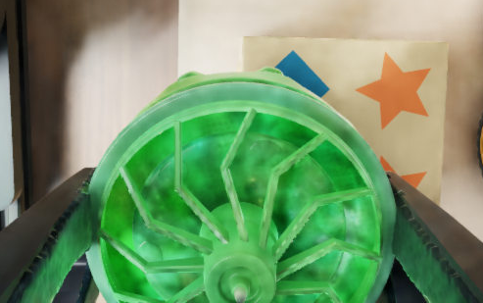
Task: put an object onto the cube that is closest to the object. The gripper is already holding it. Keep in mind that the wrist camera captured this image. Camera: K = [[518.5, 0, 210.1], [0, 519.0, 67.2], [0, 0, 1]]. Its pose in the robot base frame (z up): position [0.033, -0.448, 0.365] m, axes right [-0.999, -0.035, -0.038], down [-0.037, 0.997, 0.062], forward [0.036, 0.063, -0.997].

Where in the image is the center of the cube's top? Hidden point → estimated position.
[341, 141]
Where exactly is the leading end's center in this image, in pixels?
[236, 181]
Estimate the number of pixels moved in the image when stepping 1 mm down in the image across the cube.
4.1
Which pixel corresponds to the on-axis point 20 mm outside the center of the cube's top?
[362, 161]
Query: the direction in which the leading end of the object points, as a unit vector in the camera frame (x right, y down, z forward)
[0.04, -0.21, 0.98]
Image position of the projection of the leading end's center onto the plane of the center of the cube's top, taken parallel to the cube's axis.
[235, 157]
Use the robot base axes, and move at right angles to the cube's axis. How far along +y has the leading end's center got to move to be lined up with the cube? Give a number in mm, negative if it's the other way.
-5.0
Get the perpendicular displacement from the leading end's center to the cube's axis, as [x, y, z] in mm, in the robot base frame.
[-25.3, -5.0, 0.0]
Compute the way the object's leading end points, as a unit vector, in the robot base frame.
[0.01, -0.14, -0.99]
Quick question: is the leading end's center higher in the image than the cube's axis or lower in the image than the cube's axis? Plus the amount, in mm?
lower, 4.1 mm
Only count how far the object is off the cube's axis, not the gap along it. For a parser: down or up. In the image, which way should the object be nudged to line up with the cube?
up
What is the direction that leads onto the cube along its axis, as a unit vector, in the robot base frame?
[0.00, 0.00, -1.00]
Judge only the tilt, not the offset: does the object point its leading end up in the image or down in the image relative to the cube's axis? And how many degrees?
up, 8°
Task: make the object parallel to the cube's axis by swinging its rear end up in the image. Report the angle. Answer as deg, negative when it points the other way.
8
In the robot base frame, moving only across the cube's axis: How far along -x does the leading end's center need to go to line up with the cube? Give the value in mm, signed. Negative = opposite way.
25.3
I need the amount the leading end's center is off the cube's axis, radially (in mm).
25.8 mm
